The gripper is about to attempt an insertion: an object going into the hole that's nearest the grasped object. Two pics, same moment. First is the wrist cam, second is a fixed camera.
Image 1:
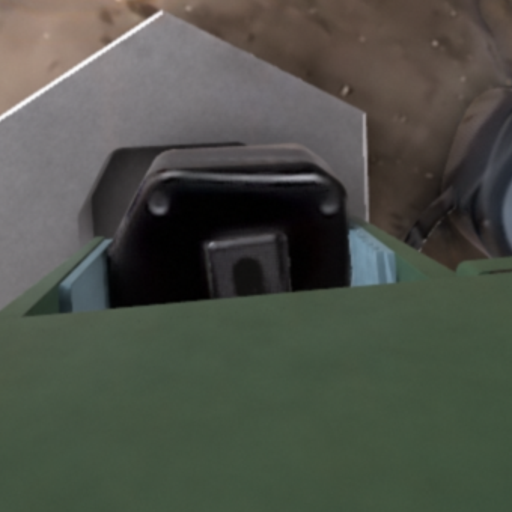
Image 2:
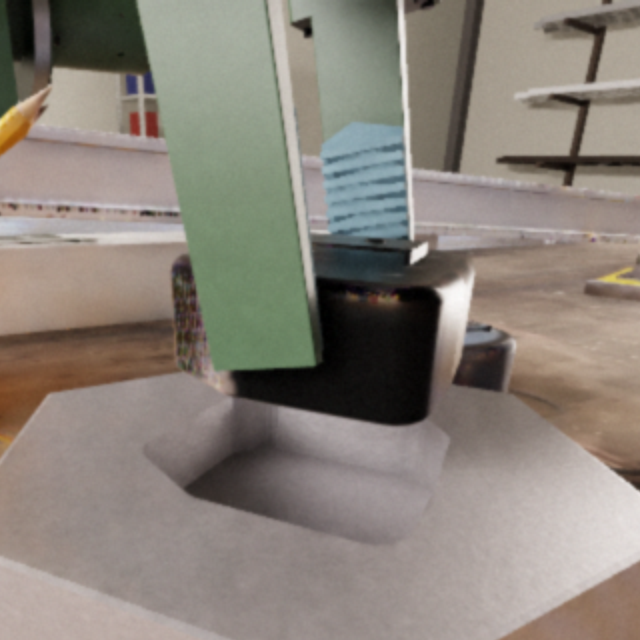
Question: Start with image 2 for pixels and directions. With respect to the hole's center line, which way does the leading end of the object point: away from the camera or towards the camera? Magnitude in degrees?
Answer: 0°
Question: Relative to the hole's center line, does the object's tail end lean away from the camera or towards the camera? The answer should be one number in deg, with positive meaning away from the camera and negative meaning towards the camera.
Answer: 0
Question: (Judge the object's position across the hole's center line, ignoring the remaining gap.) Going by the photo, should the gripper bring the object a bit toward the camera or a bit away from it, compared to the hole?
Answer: A bit toward the camera, 19.3 mm.
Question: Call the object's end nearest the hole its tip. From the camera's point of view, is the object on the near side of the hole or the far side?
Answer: The far side.
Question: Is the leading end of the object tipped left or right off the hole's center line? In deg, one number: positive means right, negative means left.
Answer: 0
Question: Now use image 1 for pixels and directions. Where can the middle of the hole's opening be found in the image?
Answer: [177, 236]
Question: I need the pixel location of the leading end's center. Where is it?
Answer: [229, 242]
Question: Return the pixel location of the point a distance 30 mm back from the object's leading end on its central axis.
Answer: [232, 287]
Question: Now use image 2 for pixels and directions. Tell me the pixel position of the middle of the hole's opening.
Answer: [302, 446]
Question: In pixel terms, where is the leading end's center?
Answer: [324, 367]
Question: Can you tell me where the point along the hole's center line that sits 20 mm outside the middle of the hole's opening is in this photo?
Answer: [307, 370]
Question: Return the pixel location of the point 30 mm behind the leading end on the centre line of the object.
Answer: [331, 251]
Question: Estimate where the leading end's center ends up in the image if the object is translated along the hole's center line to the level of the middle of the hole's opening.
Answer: [320, 420]
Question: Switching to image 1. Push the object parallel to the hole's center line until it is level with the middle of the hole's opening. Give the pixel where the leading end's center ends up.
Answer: [228, 225]
